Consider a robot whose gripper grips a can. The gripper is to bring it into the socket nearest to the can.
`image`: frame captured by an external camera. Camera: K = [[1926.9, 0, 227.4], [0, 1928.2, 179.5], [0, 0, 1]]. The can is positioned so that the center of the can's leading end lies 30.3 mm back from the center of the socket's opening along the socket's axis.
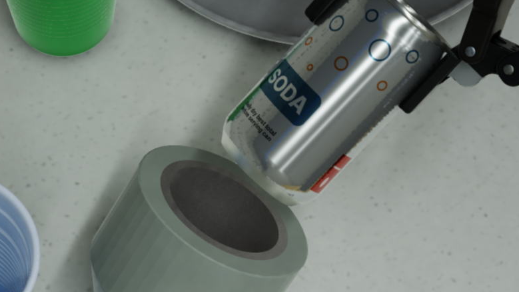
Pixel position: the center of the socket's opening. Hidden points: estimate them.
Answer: [224, 209]

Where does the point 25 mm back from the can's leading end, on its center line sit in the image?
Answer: [292, 134]

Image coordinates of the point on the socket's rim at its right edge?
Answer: [276, 243]

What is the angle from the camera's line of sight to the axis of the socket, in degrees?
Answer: 60

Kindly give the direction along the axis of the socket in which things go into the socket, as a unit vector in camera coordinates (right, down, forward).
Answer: [-0.48, 0.73, 0.48]

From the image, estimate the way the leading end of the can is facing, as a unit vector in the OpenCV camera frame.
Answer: [-0.67, 0.72, 0.17]

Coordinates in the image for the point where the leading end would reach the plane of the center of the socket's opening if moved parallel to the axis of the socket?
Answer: [225, 219]

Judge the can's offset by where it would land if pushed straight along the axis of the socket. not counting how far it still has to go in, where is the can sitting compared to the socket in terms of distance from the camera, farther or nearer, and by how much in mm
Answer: nearer, 8.1 mm

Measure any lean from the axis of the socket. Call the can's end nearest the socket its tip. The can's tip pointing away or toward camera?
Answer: toward

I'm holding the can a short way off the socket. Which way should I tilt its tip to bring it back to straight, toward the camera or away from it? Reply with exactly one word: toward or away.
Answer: away

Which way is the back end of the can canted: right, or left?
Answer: It's canted right.

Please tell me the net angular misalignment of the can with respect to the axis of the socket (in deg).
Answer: 21
